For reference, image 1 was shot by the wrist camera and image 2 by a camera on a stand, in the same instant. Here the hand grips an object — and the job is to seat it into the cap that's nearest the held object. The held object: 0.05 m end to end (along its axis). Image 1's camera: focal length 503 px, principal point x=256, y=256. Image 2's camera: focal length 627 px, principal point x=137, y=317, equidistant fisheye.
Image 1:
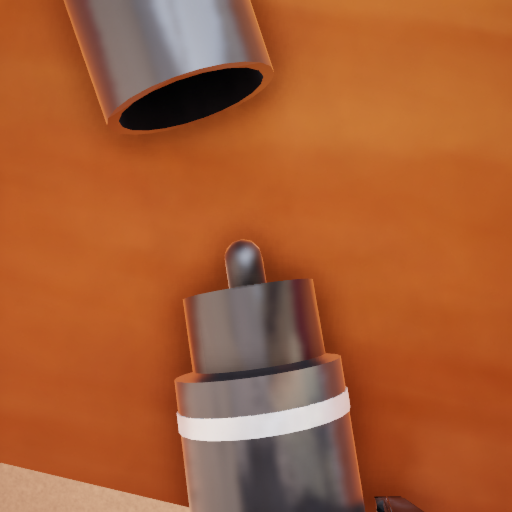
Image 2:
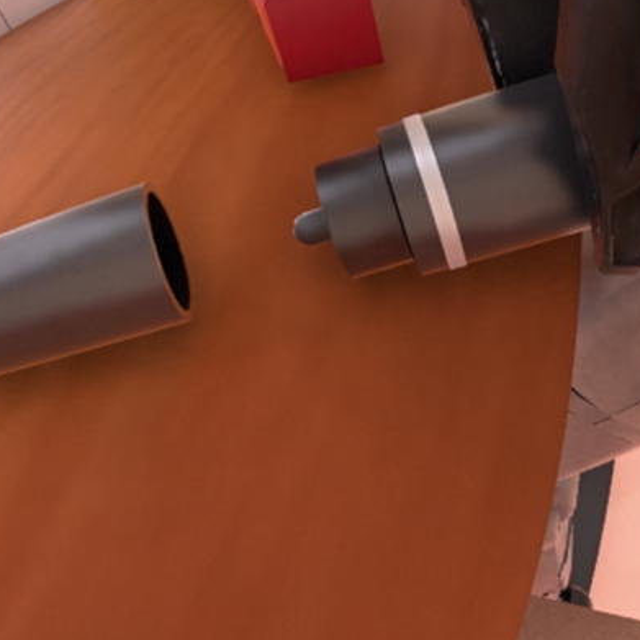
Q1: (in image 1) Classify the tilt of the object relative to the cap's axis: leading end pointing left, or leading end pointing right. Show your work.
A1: Leading end at x=240, y=239
30 mm back along its center line: x=273, y=478
If it were straight, that would be at x=313, y=453
The difference has a component of 43.9 px left
At about 7.82 px/mm, that's 43.9 / 7.82 = 5.6 mm
Its rear end leans asin(5.6 / 30) = 11° that way, so its leading end points right
=> right
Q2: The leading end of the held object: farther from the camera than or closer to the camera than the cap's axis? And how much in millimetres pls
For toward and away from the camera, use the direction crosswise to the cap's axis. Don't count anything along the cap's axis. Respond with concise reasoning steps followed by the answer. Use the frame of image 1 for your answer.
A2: Image 1: leading end at x=240, y=239, cap at x=192, y=101
Image 2: leading end at x=294, y=234, cap at x=169, y=250
Let g be the gap along the axis, d the offset away from image 1's camera, and s the offset to the right in image 1
s ≈ 0.1 mm
In image 1 it looks 18.1 mm out along the axis: 0.96 g + 0.28 d = 18.1
In image 2 it looks 3.1 mm across the axis (down is positive): 0.82 d - 0.57 s = 3.1
Solving: g = 17.7 mm, d = 3.8 mm
=> farther, 3.8 mm
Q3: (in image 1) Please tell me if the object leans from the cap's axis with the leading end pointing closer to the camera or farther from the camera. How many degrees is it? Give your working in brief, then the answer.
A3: If it were straight, the object would be seen about 90° from end-on
It's seen about 81° from end-on
Its rear end leans 90 - 81 = 9° closer to the camera, so its leading end points farther from the camera
=> farther, 9°
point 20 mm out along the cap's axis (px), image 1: x=245, y=257
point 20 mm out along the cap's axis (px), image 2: x=302, y=209
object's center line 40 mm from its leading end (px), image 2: x=560, y=153
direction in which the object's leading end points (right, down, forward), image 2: [-0.83, 0.24, 0.50]
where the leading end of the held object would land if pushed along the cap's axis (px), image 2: x=178, y=269
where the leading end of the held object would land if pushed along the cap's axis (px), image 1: x=196, y=109
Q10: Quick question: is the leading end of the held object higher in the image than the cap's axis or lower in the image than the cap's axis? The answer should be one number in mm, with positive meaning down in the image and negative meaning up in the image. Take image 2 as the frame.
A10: 3.0
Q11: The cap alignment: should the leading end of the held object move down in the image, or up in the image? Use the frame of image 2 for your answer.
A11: up
